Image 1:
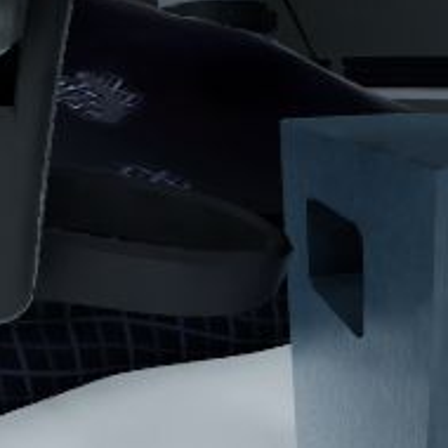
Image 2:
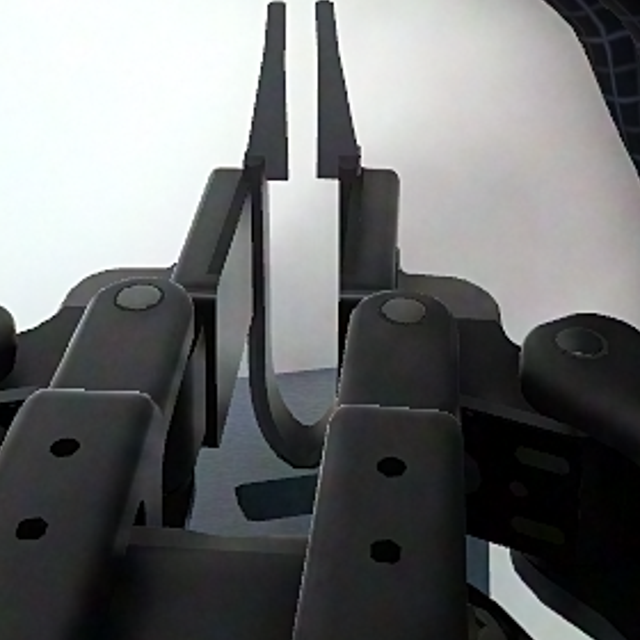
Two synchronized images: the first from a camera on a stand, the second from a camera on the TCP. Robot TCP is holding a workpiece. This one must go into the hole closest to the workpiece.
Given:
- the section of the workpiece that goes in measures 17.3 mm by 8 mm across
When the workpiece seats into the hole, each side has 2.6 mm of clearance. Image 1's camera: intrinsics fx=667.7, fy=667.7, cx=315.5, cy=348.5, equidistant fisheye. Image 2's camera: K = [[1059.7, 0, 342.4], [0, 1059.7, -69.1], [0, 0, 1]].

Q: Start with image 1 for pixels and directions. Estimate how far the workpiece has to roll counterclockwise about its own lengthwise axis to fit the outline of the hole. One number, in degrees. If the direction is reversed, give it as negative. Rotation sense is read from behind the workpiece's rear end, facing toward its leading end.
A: 19.9

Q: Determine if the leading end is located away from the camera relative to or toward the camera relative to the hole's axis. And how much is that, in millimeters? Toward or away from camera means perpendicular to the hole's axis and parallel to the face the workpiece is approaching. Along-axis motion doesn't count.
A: toward, 0.3 mm

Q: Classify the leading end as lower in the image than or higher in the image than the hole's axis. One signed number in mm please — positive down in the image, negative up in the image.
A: -0.2

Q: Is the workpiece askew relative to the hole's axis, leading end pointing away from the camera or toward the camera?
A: away

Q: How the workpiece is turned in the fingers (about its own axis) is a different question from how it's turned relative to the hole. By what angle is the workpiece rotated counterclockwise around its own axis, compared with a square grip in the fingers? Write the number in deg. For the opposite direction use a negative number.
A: -0.6

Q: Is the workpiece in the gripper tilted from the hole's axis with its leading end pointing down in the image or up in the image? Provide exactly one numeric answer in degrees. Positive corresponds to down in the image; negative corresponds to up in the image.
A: 16.1
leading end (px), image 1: [282, 265]
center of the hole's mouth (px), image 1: [332, 261]
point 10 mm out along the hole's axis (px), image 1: [251, 270]
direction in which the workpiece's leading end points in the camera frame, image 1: [0.89, 0.12, 0.43]
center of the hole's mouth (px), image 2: [307, 494]
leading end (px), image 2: [306, 454]
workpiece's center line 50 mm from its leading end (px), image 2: [302, 174]
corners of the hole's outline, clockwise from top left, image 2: [230, 485], [362, 467], [386, 503], [245, 523]
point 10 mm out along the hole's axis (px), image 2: [306, 430]
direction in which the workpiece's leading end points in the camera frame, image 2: [0.00, 0.96, 0.27]
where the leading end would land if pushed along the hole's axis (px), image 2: [306, 494]
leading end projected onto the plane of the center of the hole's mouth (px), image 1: [332, 259]
